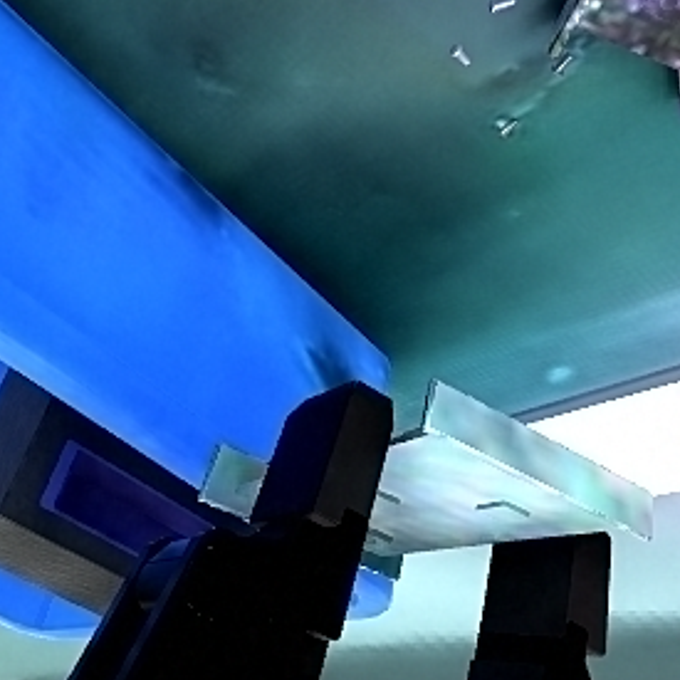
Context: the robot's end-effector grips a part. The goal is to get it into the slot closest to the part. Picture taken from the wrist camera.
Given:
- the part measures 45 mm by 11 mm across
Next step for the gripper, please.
Tilt the part's back end 19 degrees farther from the camera, pivoting on its leading end. Turn it 2 degrees clockwise, as seen from its back end. Shift the part 4 mm up in the image and 1 mm closer to the camera. Then push it straight in.

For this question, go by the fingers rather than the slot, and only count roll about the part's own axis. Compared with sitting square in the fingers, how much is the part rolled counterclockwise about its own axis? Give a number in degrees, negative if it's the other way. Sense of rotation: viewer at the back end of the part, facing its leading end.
3

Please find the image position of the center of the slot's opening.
(148, 523)

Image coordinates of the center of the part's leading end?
(307, 513)

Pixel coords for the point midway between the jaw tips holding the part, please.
(453, 464)

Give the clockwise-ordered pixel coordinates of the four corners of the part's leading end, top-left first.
(215, 441), (405, 525), (395, 581), (195, 500)

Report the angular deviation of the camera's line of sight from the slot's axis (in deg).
39

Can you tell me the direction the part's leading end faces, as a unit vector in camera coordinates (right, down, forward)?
[-0.53, 0.39, 0.75]

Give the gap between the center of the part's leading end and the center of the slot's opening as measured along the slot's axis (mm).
47

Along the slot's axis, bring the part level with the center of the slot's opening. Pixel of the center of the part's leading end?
(152, 539)

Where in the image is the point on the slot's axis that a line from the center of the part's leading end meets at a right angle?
(302, 495)
